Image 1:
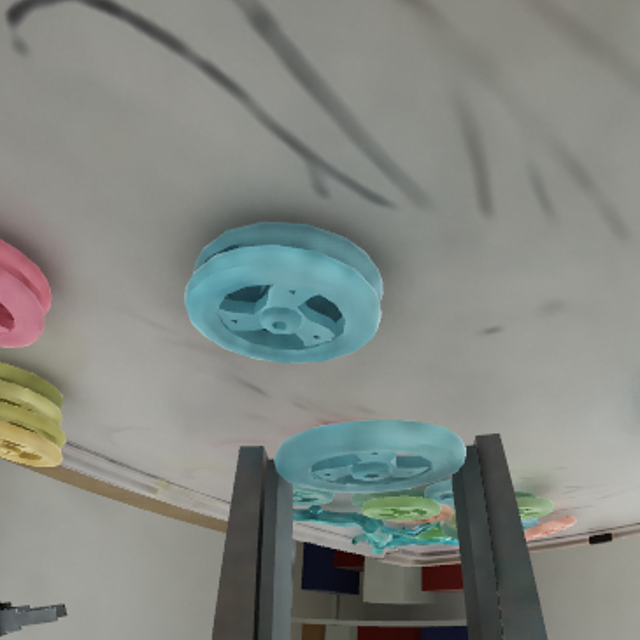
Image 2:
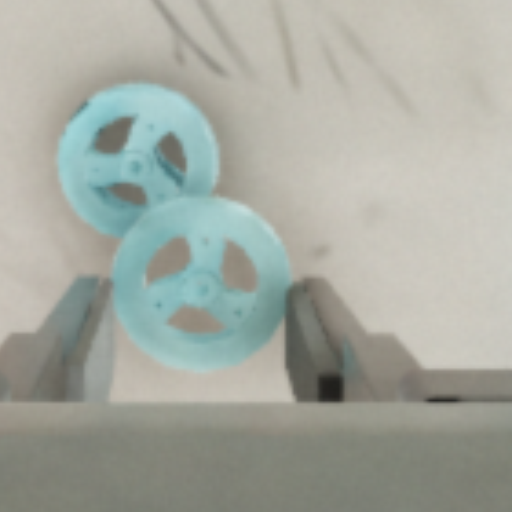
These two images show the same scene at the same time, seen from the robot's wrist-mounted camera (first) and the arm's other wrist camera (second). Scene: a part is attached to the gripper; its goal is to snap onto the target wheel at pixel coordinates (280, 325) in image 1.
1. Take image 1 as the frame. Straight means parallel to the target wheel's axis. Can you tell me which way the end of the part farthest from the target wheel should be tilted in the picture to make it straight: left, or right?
Left
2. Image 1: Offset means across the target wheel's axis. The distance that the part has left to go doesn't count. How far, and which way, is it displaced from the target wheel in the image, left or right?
15.2 mm right
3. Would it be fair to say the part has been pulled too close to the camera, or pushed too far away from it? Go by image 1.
pushed
